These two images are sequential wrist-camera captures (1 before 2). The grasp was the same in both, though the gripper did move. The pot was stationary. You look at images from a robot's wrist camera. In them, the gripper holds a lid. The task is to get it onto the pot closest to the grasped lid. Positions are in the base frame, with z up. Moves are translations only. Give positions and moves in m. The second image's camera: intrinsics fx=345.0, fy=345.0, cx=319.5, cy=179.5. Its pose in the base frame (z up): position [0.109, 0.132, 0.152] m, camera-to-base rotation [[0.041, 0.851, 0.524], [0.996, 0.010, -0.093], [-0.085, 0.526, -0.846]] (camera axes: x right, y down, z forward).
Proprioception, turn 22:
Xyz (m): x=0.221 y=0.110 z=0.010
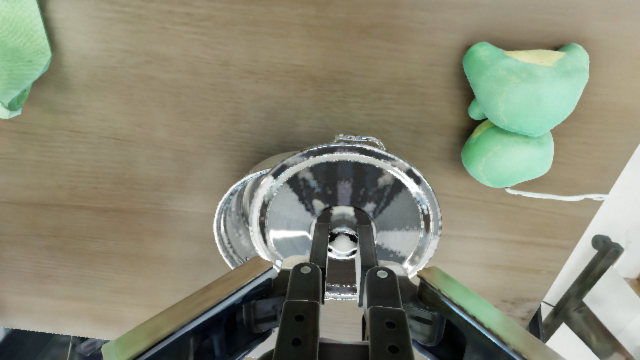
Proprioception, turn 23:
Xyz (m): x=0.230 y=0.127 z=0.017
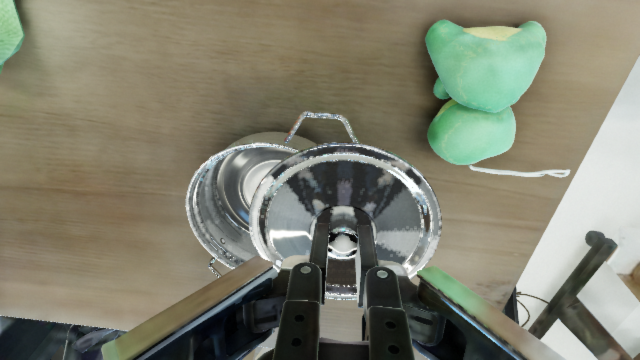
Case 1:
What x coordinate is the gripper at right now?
0.230

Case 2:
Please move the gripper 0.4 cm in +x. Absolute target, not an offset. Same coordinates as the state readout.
x=0.234 y=0.127 z=0.017
